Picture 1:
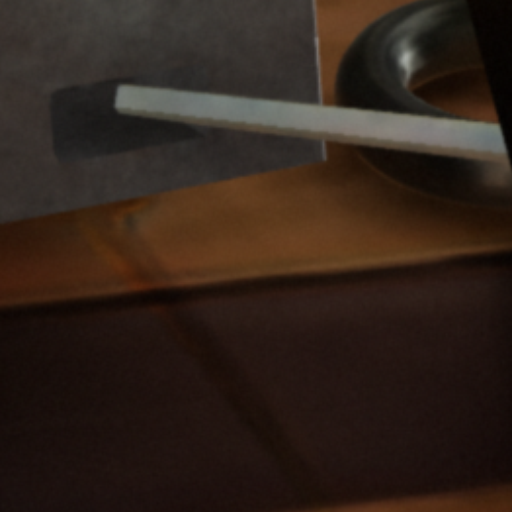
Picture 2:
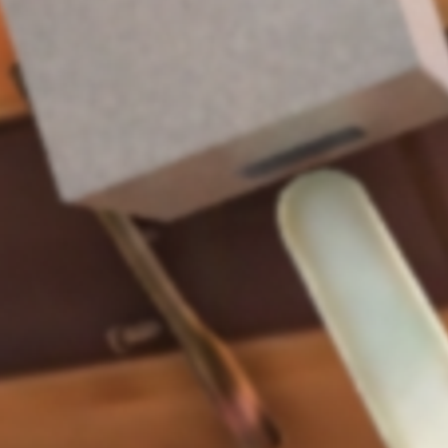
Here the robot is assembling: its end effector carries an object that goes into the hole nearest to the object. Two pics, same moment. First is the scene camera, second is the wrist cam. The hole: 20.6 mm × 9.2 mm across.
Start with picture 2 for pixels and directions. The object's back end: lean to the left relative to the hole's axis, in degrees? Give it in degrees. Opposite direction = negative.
-10
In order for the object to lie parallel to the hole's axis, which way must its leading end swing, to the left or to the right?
right
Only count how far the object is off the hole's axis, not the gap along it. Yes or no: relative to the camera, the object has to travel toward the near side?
No
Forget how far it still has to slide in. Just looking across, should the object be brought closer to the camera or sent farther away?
farther away
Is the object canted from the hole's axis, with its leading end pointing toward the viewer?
no
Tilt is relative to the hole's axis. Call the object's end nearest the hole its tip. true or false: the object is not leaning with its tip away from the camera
false
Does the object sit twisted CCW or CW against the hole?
It sits twisted 19° CW.
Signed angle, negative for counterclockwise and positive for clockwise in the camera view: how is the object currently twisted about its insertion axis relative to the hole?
19°
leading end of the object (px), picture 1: (142, 102)
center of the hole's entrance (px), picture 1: (131, 113)
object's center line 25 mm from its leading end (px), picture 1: (260, 116)
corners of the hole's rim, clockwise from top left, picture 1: (48, 91), (207, 62), (212, 135), (54, 165)
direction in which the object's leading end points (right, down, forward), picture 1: [-0.53, -0.05, 0.84]
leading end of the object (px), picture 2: (304, 177)
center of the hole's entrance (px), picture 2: (300, 153)
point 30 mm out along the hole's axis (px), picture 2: (361, 338)
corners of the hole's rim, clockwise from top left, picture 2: (228, 172), (353, 125), (370, 134), (251, 179)
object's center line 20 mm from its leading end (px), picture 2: (364, 289)
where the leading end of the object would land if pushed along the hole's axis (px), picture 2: (295, 151)
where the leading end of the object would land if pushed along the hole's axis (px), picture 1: (129, 94)
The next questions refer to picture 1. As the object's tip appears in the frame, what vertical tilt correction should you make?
Tip tilted up
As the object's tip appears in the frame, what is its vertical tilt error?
Tip tilted down
